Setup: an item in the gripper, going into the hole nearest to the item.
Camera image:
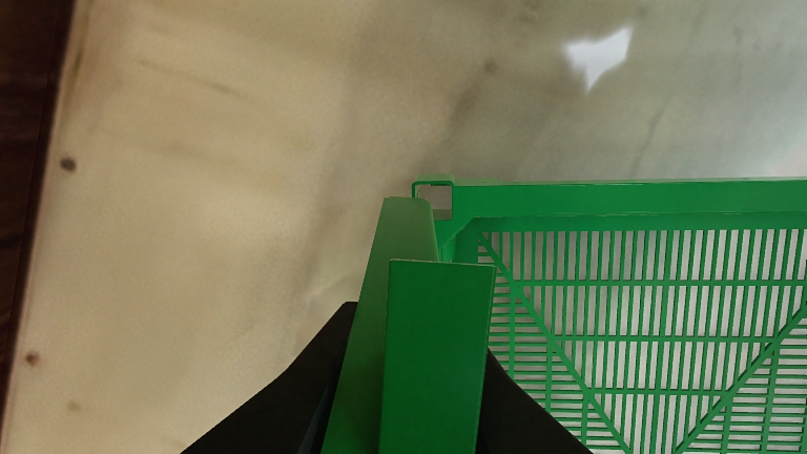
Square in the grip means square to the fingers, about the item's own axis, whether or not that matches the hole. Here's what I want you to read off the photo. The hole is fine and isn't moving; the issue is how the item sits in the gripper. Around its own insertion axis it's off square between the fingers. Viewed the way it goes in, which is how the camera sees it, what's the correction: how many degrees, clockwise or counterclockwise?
2.8 degrees counterclockwise
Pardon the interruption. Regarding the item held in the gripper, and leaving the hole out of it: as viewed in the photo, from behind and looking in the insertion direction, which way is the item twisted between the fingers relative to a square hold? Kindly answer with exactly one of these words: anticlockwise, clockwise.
clockwise
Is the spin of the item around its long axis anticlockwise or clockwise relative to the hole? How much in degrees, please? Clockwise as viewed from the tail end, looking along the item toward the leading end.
5.5° clockwise
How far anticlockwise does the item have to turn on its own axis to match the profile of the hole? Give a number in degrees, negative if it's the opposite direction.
5.5
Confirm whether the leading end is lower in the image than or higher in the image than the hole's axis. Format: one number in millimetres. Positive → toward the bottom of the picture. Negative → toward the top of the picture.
4
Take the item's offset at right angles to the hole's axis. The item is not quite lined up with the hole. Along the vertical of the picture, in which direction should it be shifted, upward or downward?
Upward
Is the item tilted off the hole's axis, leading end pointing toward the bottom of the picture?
No
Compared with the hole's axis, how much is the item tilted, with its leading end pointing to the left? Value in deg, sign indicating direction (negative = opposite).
4.1
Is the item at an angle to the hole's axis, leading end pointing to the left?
Yes
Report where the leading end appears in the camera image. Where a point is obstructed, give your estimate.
[406, 215]
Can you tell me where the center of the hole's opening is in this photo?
[433, 202]
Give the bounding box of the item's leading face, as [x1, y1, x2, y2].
[387, 196, 426, 234]
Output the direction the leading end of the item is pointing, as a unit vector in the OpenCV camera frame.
[0.02, -0.27, 0.96]
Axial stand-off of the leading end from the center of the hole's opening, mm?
Hard to tell from nearly end-on: roughly 0 to 20 mm. A look from the side would help.
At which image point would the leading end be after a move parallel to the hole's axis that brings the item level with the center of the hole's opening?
[409, 210]
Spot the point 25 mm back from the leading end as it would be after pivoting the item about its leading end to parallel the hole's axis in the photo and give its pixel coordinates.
[401, 228]
